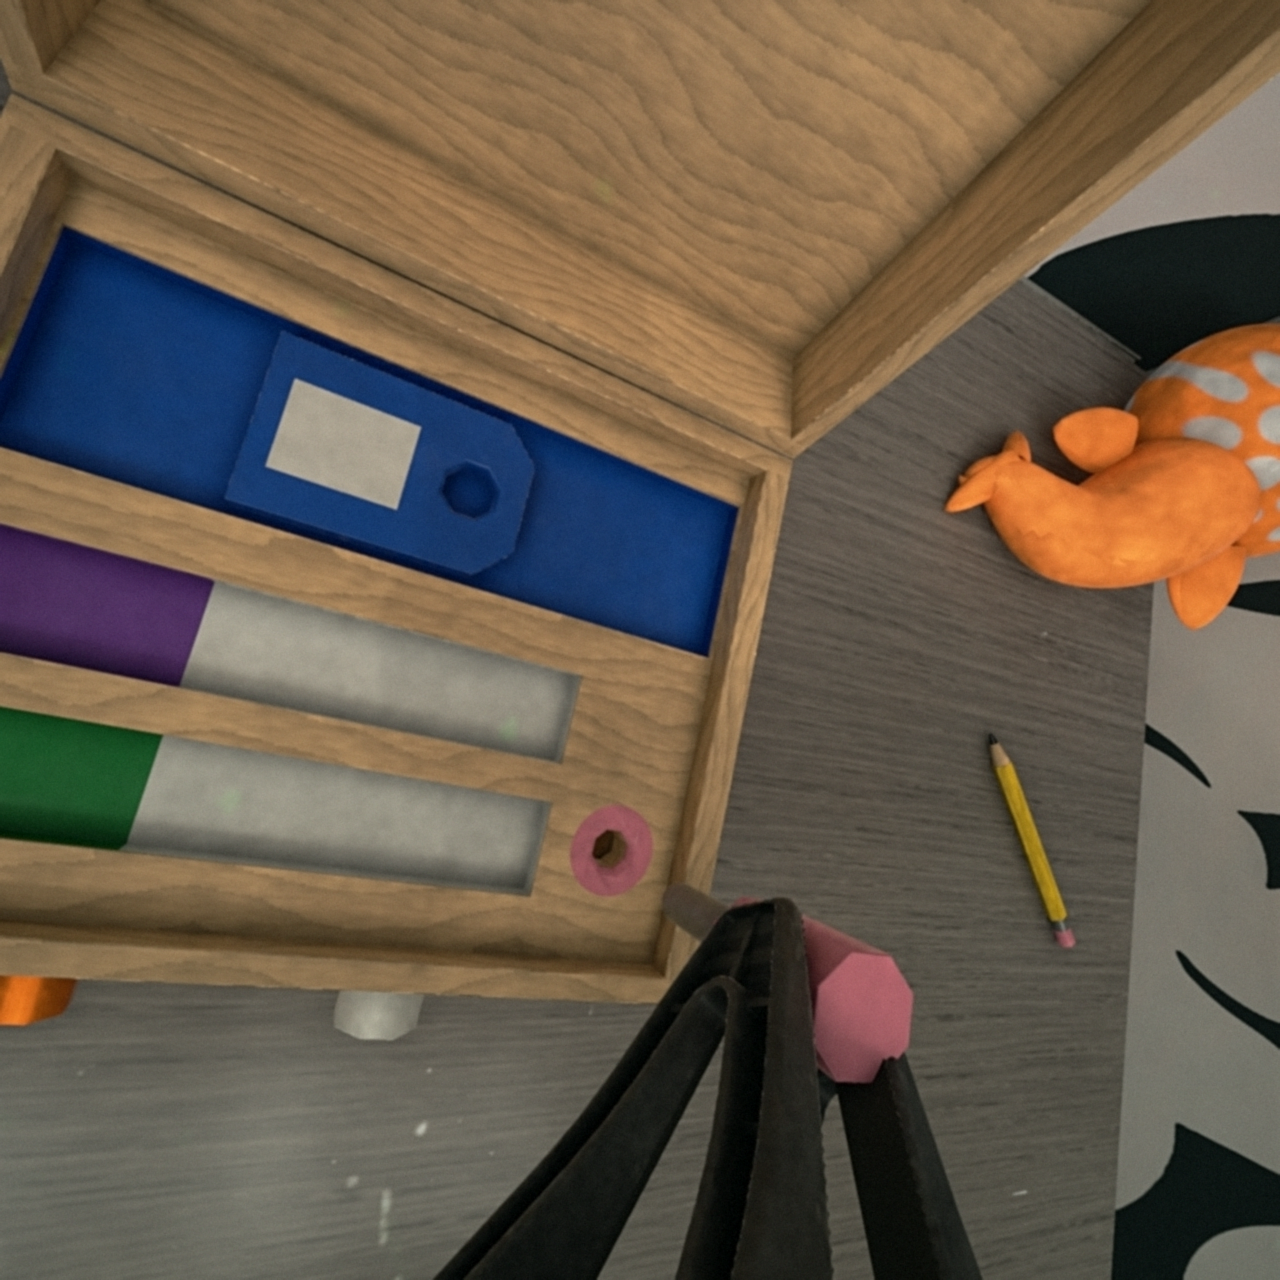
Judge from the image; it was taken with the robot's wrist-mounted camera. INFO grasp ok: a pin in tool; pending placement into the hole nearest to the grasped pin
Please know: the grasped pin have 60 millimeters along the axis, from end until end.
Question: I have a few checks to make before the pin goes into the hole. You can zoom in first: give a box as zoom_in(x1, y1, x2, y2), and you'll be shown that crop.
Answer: zoom_in(520, 720, 760, 960)
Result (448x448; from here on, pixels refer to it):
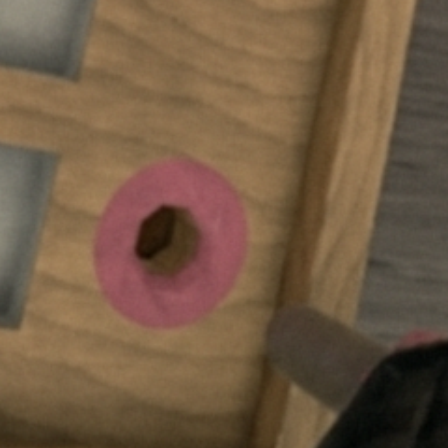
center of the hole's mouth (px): (172, 243)
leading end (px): (283, 332)
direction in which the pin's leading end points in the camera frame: [-0.35, 0.13, 0.93]
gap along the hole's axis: 26 mm
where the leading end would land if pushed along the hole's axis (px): (192, 271)
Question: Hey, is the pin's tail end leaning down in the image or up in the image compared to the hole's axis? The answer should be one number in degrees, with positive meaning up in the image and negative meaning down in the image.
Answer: 4.0
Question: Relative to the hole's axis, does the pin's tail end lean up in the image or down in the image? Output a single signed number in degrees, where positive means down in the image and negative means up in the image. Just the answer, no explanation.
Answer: -4.0
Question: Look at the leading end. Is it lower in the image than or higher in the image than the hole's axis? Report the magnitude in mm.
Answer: 4 mm lower
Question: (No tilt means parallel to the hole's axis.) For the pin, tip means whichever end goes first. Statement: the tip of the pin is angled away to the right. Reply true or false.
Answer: true
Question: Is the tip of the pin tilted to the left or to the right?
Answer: The tip is tilted to the right.
